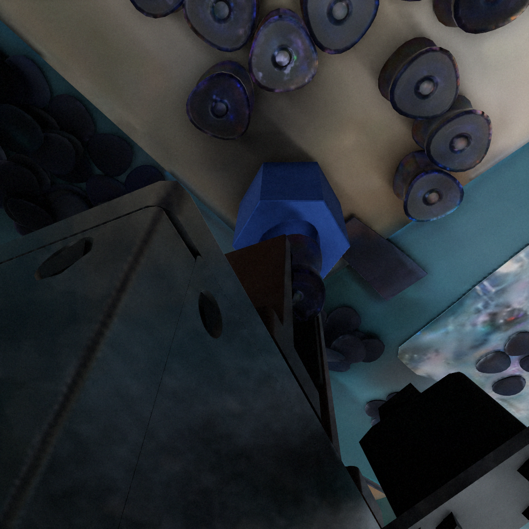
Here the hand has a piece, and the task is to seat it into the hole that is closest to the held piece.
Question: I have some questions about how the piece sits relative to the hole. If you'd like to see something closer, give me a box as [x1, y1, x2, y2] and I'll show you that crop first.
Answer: [230, 190, 360, 320]
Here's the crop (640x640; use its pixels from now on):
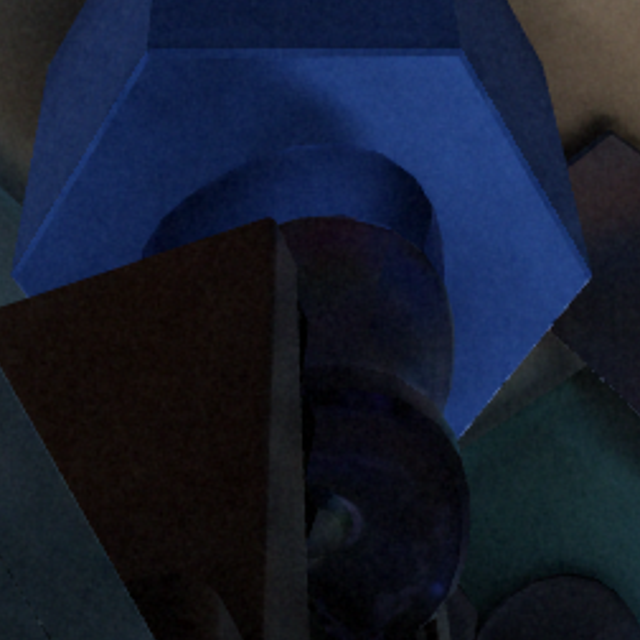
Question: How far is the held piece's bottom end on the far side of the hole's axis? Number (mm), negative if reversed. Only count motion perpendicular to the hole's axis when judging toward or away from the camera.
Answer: -2.0
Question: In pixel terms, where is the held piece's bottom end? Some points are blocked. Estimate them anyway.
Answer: [303, 347]
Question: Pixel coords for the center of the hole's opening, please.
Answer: [299, 279]
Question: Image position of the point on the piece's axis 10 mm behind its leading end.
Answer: [305, 431]
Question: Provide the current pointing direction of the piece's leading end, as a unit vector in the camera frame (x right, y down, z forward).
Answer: [0.04, -0.60, 0.80]
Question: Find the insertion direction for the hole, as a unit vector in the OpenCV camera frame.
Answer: [0.04, -0.60, 0.80]
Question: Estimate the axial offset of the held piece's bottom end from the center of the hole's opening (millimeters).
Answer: 11.8
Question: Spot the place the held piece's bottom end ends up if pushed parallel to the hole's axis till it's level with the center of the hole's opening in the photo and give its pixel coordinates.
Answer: [301, 259]
